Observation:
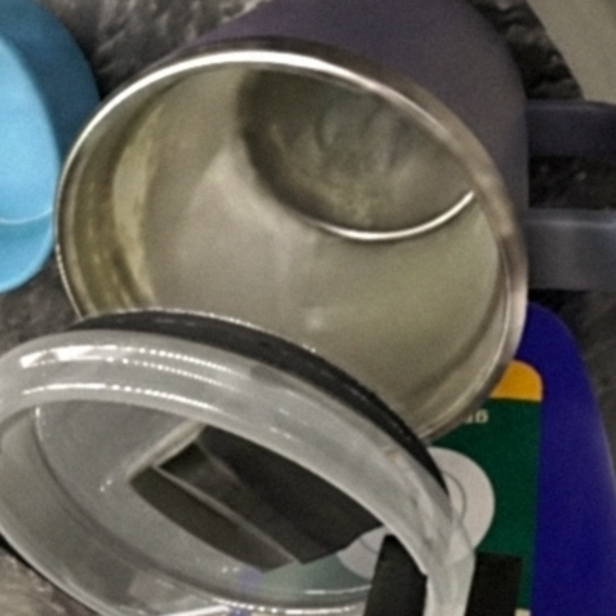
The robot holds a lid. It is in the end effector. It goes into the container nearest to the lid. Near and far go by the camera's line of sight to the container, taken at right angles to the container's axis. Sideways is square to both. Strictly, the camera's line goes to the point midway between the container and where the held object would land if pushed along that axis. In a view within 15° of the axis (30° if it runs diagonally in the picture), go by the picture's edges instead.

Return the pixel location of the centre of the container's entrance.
(266, 297)
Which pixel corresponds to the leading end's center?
(228, 479)
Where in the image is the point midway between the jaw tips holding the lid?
(448, 580)
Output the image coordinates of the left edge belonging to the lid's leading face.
(32, 388)
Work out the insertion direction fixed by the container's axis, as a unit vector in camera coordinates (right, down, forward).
[0.19, -0.73, 0.65]
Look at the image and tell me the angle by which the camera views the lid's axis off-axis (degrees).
57.0
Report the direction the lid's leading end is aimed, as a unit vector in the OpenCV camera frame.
[0.18, -0.75, 0.64]
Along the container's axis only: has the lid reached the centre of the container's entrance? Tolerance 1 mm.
no
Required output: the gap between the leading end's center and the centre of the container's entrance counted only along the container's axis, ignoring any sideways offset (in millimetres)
24.6
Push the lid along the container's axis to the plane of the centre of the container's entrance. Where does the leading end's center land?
(269, 385)
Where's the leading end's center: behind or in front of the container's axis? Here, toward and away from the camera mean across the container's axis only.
behind
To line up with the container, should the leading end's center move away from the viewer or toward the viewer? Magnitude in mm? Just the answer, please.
20.4 mm toward
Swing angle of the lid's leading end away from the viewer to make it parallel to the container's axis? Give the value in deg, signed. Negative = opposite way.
0.7
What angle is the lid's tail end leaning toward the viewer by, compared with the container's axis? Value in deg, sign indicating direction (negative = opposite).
-0.7
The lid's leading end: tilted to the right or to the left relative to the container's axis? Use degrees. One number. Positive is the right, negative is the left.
-0.8
